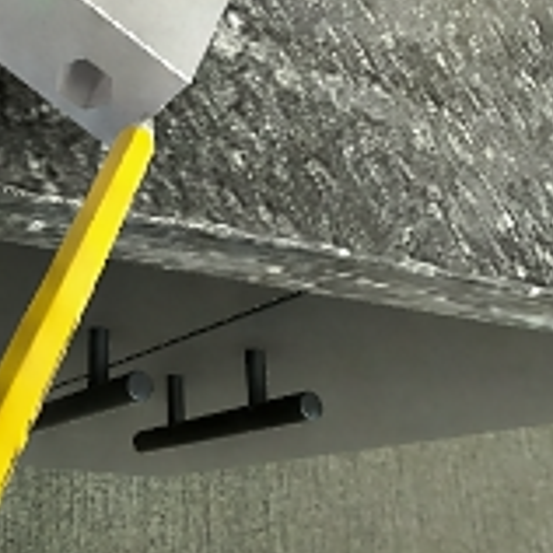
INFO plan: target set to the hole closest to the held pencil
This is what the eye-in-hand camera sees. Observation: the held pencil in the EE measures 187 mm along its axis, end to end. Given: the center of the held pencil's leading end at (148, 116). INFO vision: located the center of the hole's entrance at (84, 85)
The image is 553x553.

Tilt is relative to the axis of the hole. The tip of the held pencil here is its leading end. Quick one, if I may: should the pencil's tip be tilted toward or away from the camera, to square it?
Toward
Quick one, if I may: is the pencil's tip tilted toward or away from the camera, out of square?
Away
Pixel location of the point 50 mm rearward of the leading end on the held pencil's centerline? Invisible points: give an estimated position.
(76, 267)
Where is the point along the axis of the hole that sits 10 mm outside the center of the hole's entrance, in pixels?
(66, 113)
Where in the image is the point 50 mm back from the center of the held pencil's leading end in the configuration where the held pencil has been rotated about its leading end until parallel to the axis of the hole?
(58, 300)
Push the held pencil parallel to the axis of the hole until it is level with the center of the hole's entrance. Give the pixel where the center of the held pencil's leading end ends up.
(151, 110)
